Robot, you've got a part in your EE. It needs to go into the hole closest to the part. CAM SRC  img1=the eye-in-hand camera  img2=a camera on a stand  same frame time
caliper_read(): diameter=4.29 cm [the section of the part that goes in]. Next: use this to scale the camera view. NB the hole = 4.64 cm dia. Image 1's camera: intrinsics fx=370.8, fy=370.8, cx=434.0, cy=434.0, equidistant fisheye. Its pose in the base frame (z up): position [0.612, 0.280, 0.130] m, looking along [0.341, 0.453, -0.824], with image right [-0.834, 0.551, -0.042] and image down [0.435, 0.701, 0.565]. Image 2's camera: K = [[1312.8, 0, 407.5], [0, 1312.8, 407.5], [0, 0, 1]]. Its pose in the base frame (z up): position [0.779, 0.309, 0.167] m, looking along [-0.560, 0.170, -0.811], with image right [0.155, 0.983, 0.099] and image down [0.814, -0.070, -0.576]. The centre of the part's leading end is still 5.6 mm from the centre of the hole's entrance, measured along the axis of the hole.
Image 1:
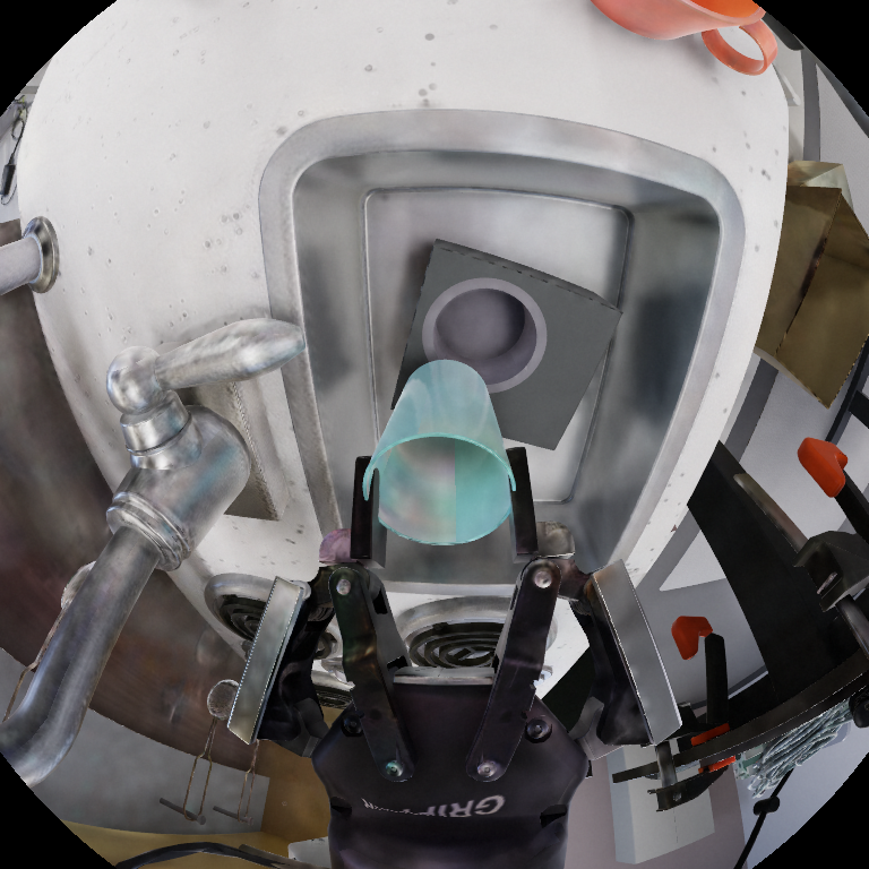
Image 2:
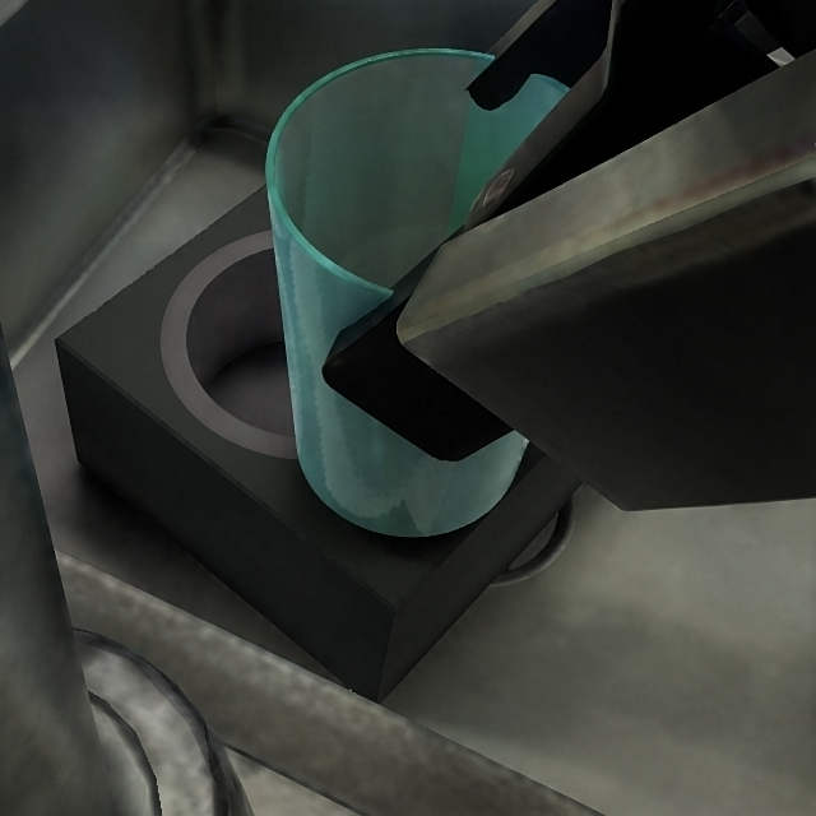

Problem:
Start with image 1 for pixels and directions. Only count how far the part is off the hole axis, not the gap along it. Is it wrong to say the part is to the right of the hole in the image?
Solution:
Yes

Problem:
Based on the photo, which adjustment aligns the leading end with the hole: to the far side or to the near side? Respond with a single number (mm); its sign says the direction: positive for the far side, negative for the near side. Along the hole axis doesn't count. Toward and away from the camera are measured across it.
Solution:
-25.0

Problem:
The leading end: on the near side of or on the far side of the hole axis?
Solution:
Far side

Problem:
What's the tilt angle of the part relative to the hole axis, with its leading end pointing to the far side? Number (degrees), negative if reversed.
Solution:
1
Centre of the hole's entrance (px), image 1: (485, 338)
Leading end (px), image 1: (445, 397)
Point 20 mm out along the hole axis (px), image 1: (489, 355)
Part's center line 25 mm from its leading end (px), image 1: (444, 426)
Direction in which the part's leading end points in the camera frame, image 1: [0.05, -0.55, 0.84]
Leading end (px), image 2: (408, 442)
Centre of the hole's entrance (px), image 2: (311, 335)
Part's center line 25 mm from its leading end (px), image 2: (420, 353)
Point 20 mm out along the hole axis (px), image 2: (316, 264)
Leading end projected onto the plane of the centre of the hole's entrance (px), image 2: (405, 460)
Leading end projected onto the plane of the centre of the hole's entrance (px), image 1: (446, 391)
